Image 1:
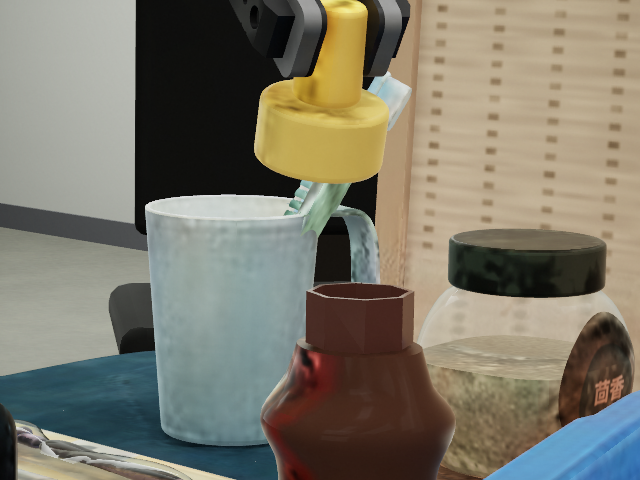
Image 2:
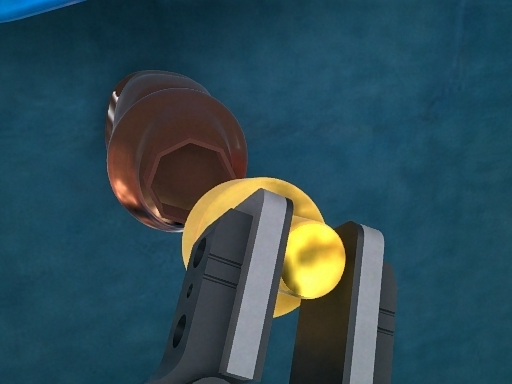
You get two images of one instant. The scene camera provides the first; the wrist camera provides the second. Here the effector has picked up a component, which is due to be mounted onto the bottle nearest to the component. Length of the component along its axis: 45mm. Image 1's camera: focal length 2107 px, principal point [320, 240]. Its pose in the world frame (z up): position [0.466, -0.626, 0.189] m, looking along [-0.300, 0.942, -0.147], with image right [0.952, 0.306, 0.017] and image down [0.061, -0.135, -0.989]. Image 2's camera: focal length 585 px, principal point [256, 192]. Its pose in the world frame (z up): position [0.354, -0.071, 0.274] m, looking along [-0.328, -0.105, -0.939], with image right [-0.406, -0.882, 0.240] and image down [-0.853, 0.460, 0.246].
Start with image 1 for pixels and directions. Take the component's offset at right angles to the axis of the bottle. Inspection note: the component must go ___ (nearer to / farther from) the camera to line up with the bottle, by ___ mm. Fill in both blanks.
Farther from, 0.9 mm
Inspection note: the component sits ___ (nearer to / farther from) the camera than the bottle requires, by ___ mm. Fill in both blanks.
Nearer to, 0.9 mm
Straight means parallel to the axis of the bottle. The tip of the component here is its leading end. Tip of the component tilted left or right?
Left
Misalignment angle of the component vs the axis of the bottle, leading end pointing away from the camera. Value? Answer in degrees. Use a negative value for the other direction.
14
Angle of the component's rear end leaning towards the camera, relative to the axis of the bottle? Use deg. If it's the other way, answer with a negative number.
14
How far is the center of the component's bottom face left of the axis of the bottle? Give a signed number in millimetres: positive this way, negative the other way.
12.6
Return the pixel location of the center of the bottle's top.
[360, 290]
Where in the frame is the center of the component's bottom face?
[317, 161]
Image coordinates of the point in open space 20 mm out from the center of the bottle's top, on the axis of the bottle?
[361, 219]
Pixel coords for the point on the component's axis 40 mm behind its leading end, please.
[335, 22]
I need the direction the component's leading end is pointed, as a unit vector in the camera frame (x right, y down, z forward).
[-0.12, 0.92, 0.38]
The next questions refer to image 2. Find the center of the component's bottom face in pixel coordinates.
[243, 243]
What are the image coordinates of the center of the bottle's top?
[191, 183]
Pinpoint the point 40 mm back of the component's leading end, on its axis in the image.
[302, 257]
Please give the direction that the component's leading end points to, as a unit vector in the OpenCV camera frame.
[-0.33, 0.00, 0.94]
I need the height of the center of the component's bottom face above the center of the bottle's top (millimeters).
35.9 mm
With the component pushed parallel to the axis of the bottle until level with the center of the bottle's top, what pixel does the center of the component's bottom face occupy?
[219, 207]
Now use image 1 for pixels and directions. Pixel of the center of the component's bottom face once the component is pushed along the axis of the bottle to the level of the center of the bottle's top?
[315, 290]
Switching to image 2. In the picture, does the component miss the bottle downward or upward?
It misses downward in the picture.
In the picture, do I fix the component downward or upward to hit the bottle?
Fix it upward in the picture.
